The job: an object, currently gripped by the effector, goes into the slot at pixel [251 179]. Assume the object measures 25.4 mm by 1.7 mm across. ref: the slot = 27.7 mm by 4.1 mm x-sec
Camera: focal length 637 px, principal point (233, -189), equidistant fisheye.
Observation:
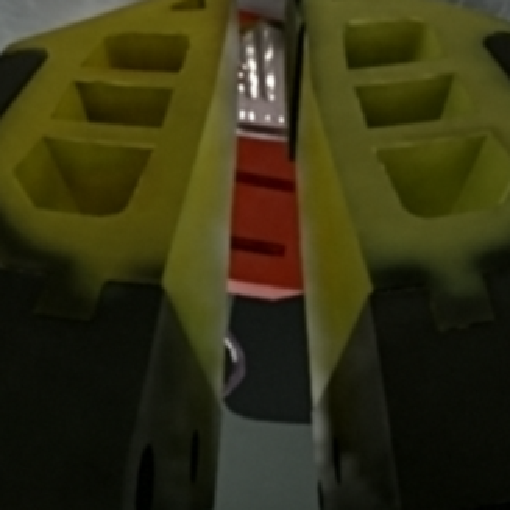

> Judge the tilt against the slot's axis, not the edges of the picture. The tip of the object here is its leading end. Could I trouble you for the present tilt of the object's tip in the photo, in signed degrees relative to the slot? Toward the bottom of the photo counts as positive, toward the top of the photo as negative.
+2°

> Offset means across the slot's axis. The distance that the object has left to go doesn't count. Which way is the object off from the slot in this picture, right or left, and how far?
Left, 9.7 mm

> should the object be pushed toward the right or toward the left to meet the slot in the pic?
toward the right

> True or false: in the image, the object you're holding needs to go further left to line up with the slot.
False

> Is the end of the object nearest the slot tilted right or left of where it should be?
right

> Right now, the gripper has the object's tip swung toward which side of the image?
Right

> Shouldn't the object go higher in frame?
Yes

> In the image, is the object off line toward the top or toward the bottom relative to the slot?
Toward the bottom

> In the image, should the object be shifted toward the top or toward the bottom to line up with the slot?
Toward the top
